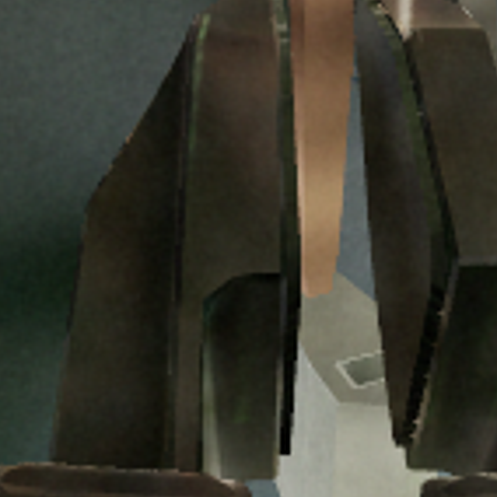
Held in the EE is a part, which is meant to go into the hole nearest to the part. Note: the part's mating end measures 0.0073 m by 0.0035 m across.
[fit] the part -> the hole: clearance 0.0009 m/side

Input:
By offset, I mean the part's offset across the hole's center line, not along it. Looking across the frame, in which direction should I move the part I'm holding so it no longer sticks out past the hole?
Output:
To the right.
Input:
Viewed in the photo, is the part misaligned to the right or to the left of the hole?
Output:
Left
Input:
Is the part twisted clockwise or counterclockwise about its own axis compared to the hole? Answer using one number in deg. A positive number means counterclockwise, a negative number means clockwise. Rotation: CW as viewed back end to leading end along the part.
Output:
+6.9
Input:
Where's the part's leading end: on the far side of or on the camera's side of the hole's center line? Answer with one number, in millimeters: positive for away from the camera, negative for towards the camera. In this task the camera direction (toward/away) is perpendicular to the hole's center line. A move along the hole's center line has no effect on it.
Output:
+4
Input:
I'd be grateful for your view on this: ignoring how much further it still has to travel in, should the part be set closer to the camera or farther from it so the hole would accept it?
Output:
closer
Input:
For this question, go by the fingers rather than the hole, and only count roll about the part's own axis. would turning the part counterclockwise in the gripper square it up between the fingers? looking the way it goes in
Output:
no
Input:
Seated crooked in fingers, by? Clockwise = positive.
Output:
-27.6°
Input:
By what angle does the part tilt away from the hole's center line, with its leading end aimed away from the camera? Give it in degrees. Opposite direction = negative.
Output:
-0.7
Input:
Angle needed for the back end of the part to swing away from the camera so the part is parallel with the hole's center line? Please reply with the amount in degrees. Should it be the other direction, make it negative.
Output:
-0.7
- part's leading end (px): [314, 291]
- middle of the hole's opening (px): [378, 366]
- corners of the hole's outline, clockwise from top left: [339, 363], [399, 347], [418, 368], [357, 386]
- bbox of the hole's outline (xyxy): [339, 347, 418, 386]
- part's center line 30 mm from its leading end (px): [321, 80]
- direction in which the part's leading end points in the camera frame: [-0.01, 0.97, 0.26]
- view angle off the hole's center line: 52.3°
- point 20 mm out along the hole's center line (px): [387, 239]
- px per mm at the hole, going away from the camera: 4.5
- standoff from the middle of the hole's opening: 9 mm
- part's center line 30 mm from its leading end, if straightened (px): [319, 81]
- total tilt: 0.7°
